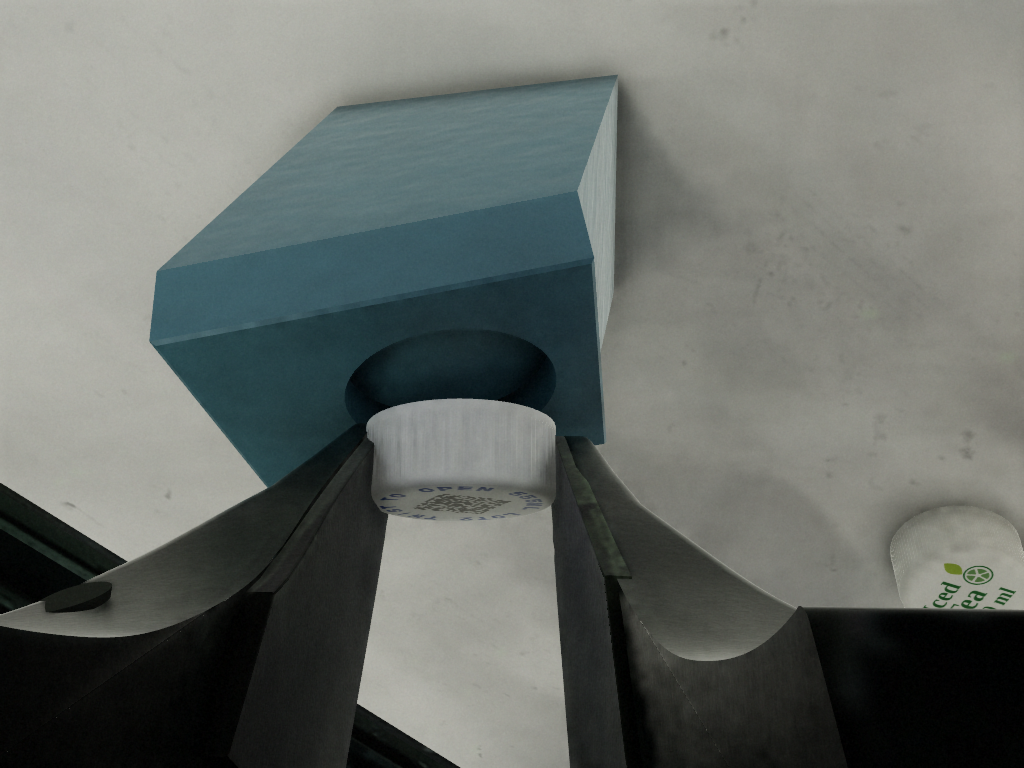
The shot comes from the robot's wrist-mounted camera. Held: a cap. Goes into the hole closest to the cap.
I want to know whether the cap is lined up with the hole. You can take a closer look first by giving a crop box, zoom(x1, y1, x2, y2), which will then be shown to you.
zoom(220, 220, 630, 630)
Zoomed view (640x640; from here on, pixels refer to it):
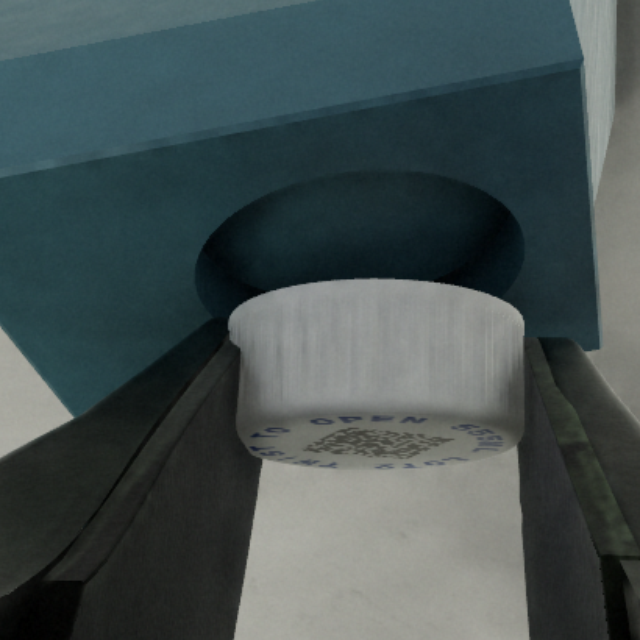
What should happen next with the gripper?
Tilt the cap's back end 7 degrees to the right and 14 degrees toward the viewer, pivoting on its leading end. Then slide it straight in.
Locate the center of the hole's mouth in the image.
[362, 271]
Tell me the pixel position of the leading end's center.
[377, 324]
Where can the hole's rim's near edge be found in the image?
[349, 171]
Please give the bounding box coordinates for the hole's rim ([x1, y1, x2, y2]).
[194, 169, 524, 354]
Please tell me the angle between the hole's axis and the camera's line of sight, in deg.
57 degrees
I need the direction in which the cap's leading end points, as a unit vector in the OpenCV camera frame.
[-0.01, -0.94, 0.34]
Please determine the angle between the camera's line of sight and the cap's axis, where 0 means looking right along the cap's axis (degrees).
73 degrees
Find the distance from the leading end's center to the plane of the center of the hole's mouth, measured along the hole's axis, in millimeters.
6.6 mm
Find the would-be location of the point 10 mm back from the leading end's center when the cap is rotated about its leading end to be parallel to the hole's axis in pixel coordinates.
[388, 410]
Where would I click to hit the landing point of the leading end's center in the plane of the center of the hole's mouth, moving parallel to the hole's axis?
[370, 271]
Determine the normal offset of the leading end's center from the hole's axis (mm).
0.9 mm
